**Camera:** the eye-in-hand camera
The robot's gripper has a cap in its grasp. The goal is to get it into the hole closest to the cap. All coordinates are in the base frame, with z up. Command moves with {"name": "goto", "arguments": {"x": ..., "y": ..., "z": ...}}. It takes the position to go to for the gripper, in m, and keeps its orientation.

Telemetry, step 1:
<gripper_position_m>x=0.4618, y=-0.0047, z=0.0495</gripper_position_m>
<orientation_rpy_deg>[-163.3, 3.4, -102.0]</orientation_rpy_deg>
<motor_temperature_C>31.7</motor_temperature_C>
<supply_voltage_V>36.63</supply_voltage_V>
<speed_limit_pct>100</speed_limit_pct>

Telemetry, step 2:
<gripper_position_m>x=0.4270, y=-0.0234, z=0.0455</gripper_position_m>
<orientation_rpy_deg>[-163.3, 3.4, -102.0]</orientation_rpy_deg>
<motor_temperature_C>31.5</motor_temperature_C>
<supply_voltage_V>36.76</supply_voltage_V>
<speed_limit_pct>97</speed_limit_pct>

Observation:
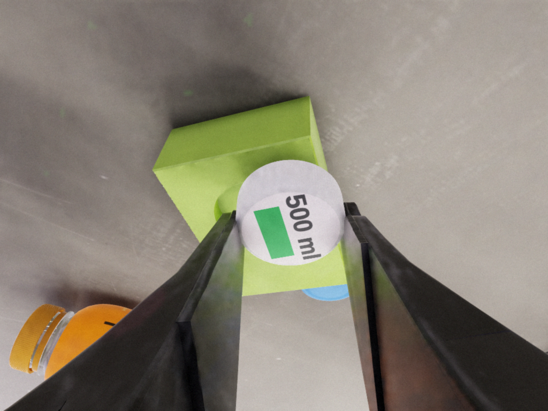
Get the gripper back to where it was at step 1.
{"name": "goto", "arguments": {"x": 0.4618, "y": -0.0047, "z": 0.0495}}
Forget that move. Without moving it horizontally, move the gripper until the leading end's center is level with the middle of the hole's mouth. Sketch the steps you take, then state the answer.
Now at x=0.4270, y=-0.0234, z=0.0455
Move by x=0.0000, y=0.0000, z=-0.0140
x: 0.4270 + 0.0000 = 0.4270
y: -0.0234 + 0.0000 = -0.0234
z: 0.0455 - 0.0140 = 0.0315
Answer: {"name": "goto", "arguments": {"x": 0.4270, "y": -0.0234, "z": 0.0315}}
